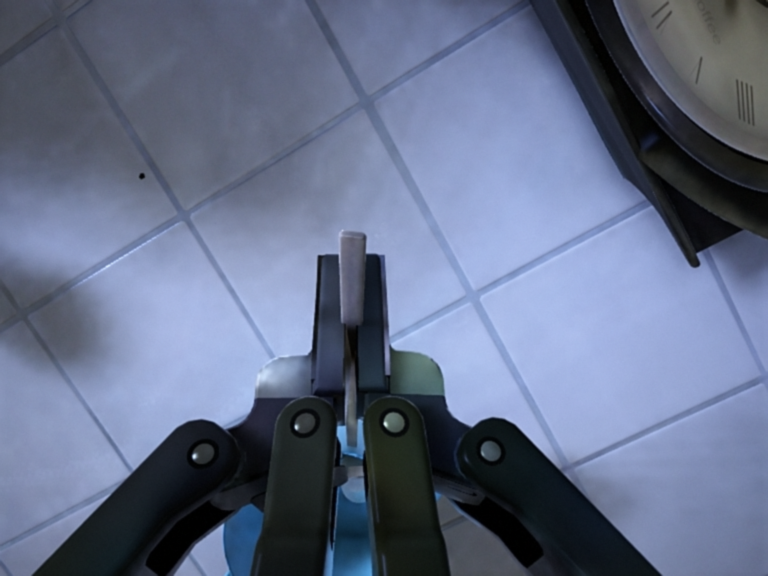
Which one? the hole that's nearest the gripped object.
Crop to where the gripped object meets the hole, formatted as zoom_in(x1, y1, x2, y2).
zoom_in(310, 380, 410, 480)
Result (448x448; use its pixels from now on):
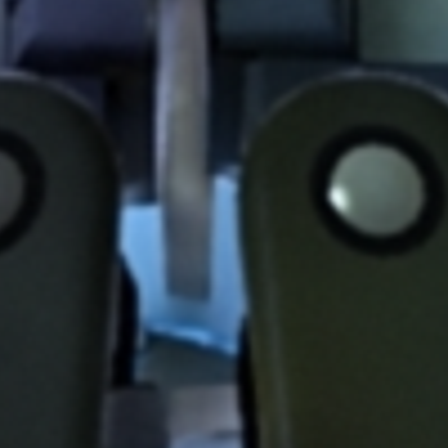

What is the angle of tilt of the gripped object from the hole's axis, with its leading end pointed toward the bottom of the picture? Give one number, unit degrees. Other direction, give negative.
-5

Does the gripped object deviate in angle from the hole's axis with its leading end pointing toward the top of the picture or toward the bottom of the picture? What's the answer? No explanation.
Up
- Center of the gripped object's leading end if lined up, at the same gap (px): (195, 357)
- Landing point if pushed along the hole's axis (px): (201, 352)
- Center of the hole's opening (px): (208, 411)
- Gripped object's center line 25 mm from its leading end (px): (188, 240)
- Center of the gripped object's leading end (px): (187, 294)

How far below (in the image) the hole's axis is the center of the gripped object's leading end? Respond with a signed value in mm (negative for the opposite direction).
-6.2

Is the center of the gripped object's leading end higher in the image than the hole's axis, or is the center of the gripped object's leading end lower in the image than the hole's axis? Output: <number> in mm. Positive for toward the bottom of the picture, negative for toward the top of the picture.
-6.2
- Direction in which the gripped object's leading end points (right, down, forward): [-0.05, 0.46, 0.89]
